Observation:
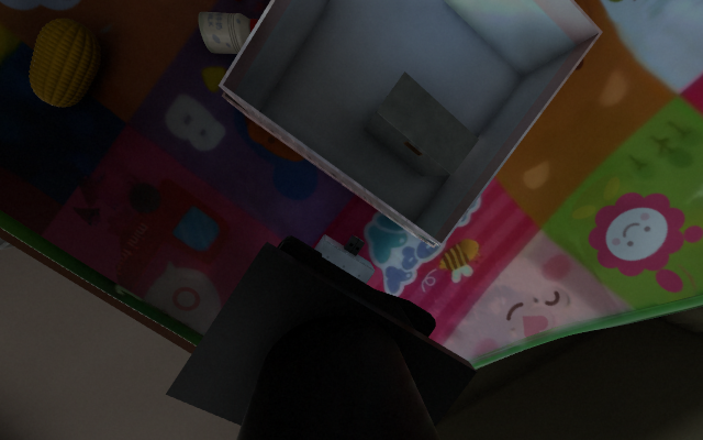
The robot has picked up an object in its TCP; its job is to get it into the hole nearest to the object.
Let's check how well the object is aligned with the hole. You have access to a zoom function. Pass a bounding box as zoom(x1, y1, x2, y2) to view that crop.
zoom(270, 110, 460, 300)
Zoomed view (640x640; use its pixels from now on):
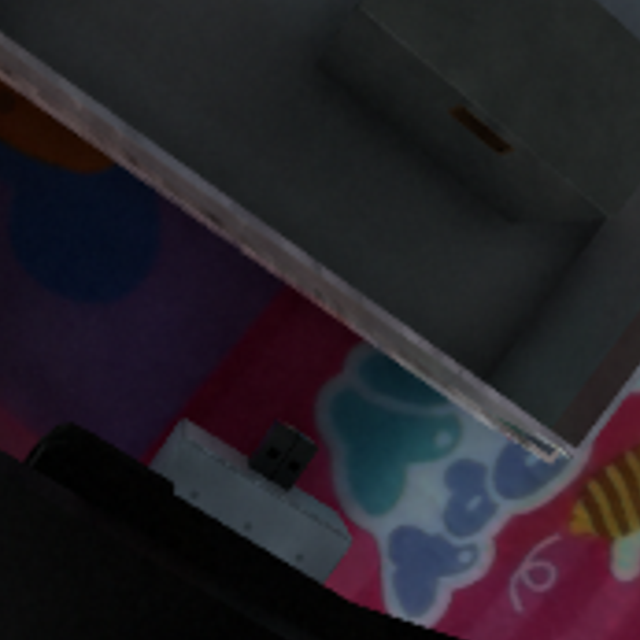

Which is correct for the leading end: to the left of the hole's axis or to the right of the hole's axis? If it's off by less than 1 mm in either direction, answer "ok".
right

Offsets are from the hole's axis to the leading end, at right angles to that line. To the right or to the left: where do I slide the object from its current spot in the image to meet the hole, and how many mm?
To the left, 7 mm

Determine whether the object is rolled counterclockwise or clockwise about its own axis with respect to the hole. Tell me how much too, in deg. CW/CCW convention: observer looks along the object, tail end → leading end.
Unclear from this view: probably between 16° clockwise and 20° counterclockwise. A closer look or another angle would help.

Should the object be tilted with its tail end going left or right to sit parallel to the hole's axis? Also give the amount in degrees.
2° left

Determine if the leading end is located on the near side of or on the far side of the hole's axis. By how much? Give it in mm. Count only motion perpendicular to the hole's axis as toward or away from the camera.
Hard to tell from this view: somewhere between 12 mm to the near side and 1 mm to the near side. I'd look again from closer, or from another side.

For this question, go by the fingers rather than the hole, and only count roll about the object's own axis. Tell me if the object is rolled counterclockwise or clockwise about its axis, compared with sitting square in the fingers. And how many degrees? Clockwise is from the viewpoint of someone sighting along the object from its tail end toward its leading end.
Unclear from this view: probably between 32° clockwise and 3° counterclockwise. I'd look again from closer, or from another side.

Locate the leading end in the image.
x=298, y=432

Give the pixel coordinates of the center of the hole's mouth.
x=480, y=130

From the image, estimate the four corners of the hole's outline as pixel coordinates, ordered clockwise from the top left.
x=449, y=113, x=462, y=107, x=512, y=148, x=497, y=152

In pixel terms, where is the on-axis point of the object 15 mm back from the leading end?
x=262, y=484

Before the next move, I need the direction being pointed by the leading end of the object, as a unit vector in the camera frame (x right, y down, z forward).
[0.56, -0.82, -0.08]

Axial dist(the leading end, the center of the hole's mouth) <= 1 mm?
no

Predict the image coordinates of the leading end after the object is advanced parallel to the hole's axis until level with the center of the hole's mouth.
x=510, y=142
